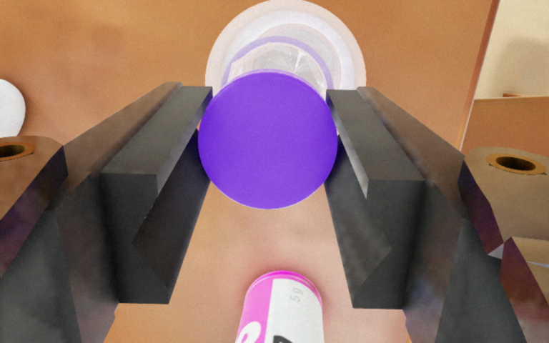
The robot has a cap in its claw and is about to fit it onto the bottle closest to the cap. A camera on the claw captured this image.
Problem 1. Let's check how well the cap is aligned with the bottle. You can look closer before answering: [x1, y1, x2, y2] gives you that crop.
[160, 0, 440, 280]
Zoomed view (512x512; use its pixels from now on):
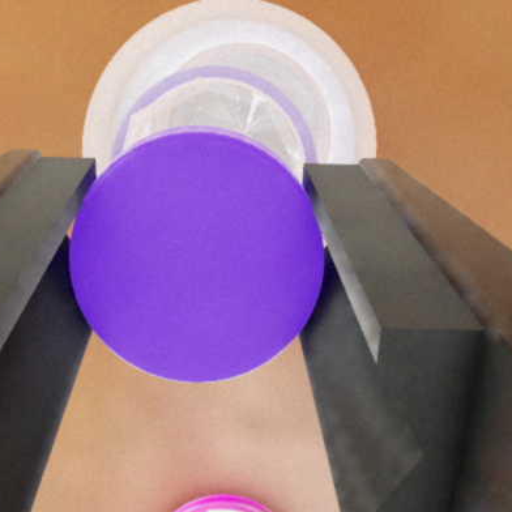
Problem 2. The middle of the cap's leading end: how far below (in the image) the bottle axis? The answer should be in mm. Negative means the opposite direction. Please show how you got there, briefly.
Leading end at [198, 247], bottle at [209, 179]
Gap along the axis ≈ 3.9 mm
Pushed straight on, it lands at [200, 243]
Its miss has a component of 63.6 px toward the bottom of the picture
Scale that way ≈ 7.12 px/mm
Offset = 63.6 / 7.12 = 8.9 mm
Answer: +8.9
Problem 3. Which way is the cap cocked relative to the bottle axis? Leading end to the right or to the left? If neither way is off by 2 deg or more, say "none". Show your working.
Leading end at [198, 247]
10 mm back along its center line: [196, 261]
If it were straight, that would be at [191, 261]
The difference has a component of 4.9 px to the right
At about 7.99 px/mm, that's 4.9 / 7.99 = 0.6 mm
Its tail end leans asin(0.6 / 10) = 3° that way, so its leading end points to the left
Answer: Left
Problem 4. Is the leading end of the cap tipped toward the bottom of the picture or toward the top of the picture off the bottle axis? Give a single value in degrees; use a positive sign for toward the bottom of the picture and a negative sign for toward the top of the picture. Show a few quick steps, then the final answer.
Leading end at [198, 247]
10 mm back along its center line: [196, 261]
If it were straight, that would be at [191, 261]
The difference has a component of 0.3 px toward the bottom of the picture
At about 7.89 px/mm, that's 0.3 / 7.89 = 0.0 mm
Its tail end leans asin(0.0 / 10) = 0° that way
Answer: 0
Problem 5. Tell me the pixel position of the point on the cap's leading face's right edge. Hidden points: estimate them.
[317, 247]
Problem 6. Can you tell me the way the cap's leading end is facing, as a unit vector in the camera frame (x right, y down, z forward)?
[0.00, -0.26, 0.97]
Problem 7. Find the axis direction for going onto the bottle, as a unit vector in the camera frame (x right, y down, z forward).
[0.06, -0.25, 0.97]
